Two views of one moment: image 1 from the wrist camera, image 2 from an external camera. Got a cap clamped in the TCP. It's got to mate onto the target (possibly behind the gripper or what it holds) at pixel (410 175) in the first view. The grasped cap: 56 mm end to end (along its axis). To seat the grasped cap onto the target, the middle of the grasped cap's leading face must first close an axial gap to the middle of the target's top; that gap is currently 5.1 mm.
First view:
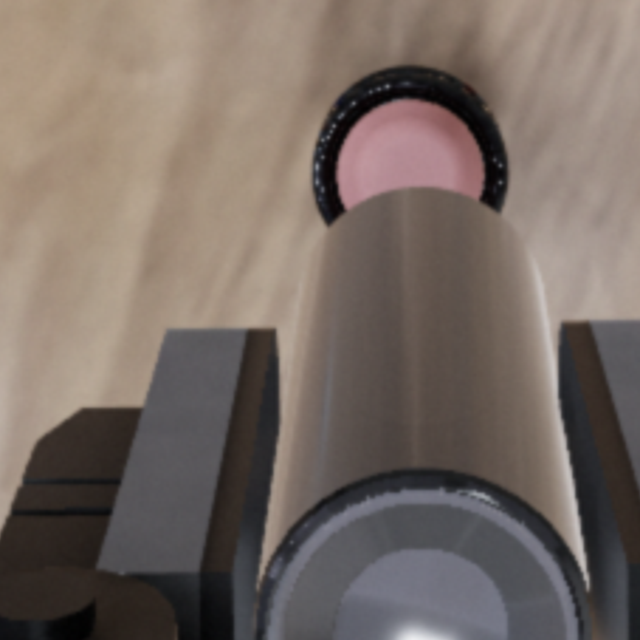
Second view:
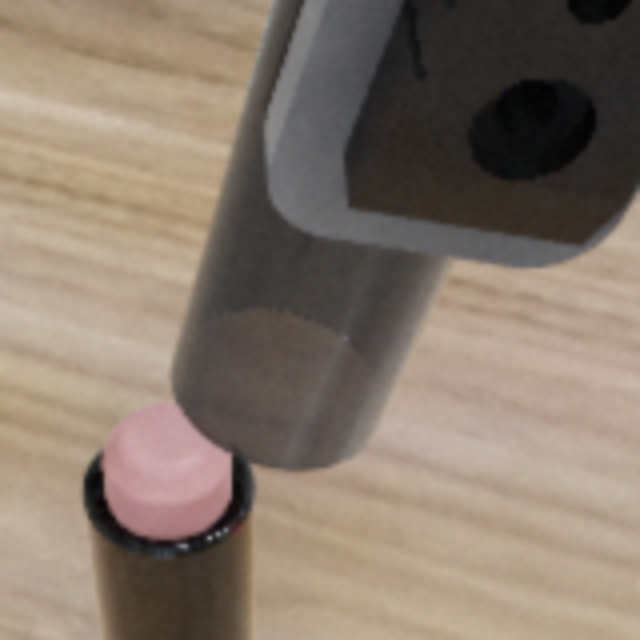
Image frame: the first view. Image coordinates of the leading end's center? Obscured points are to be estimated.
(421, 308)

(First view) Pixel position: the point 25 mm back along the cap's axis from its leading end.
(422, 427)

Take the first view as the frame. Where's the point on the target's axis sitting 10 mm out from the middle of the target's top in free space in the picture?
(410, 178)

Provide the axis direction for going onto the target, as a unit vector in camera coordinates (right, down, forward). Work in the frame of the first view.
[0.02, 0.15, 0.99]

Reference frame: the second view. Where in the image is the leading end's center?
(277, 386)

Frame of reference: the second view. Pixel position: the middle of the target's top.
(165, 434)

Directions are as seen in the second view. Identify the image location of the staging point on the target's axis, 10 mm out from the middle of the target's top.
(160, 354)

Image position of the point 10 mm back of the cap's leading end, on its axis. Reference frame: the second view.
(308, 301)

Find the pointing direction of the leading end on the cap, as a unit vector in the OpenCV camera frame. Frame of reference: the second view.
[-0.11, 0.57, 0.81]

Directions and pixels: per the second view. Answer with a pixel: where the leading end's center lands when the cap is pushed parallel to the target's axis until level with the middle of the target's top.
(276, 426)

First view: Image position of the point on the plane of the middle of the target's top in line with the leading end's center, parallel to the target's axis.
(421, 302)

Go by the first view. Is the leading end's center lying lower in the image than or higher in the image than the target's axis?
lower

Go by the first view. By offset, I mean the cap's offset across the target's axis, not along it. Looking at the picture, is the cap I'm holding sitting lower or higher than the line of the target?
lower

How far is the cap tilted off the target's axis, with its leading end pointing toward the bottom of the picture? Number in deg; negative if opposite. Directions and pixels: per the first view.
-13

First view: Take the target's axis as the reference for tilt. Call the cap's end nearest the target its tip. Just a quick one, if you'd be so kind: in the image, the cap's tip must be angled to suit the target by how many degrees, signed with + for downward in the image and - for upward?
+13°

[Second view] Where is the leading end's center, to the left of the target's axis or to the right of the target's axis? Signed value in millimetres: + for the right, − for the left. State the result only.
+9.7

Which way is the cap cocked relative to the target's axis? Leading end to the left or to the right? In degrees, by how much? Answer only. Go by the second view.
left, 13°
